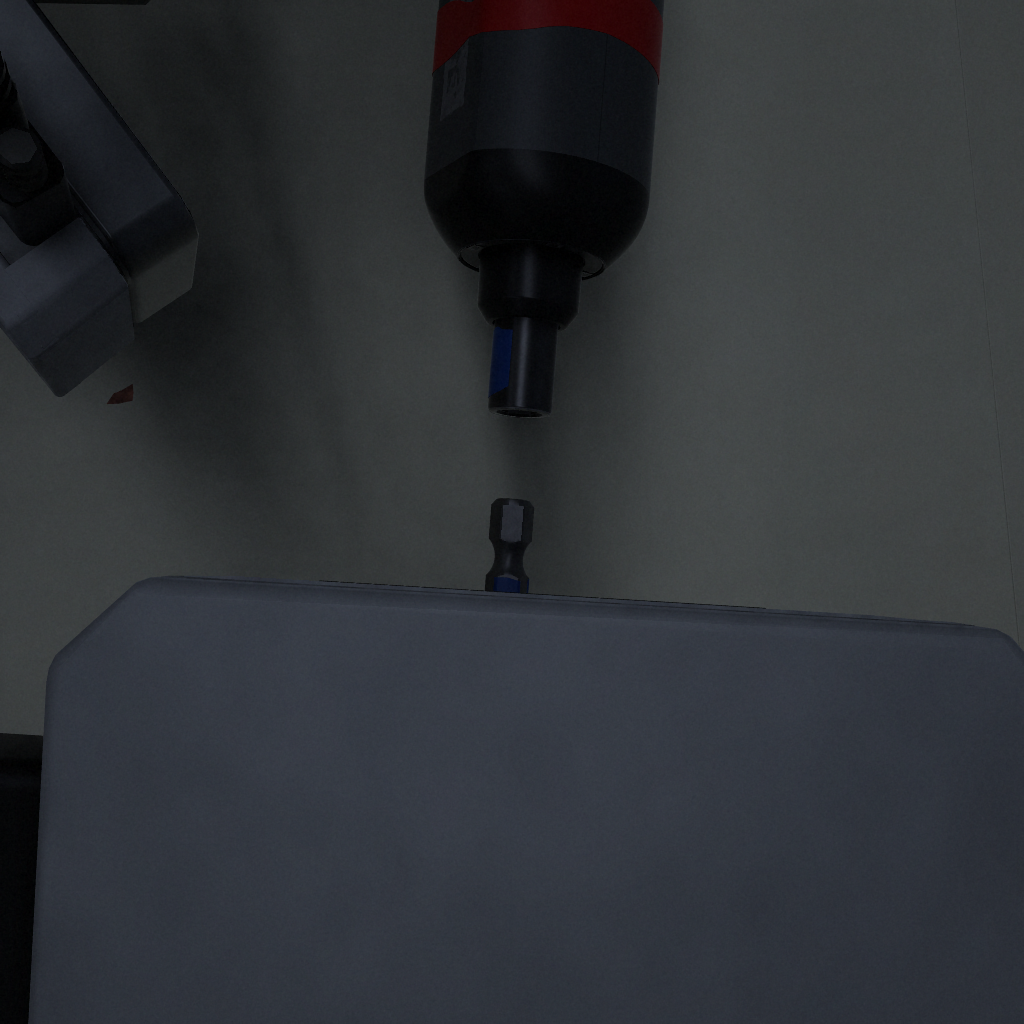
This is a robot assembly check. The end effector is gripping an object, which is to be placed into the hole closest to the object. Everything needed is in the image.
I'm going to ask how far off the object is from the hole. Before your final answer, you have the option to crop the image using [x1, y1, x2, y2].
[380, 370, 640, 630]
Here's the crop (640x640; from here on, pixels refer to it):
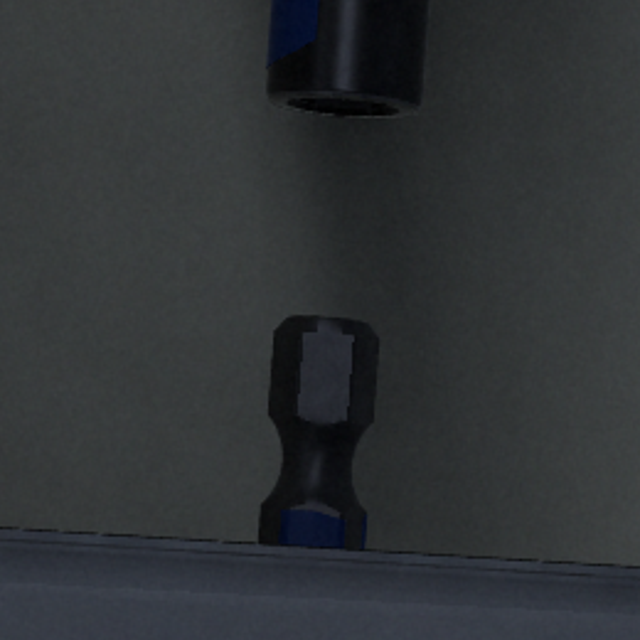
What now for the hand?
Shift the object 4.9 mm to the near side. Then push it straight in.
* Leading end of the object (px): (328, 318)
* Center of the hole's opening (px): (343, 107)
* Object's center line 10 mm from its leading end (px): (316, 467)
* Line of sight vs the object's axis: 88°
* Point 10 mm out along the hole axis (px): (331, 259)
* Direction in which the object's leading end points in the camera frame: [0.08, -1.00, 0.03]
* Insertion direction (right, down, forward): [0.08, -1.00, 0.05]
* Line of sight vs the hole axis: 82°
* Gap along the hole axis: 13.6 mm
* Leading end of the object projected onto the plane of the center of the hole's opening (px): (344, 117)
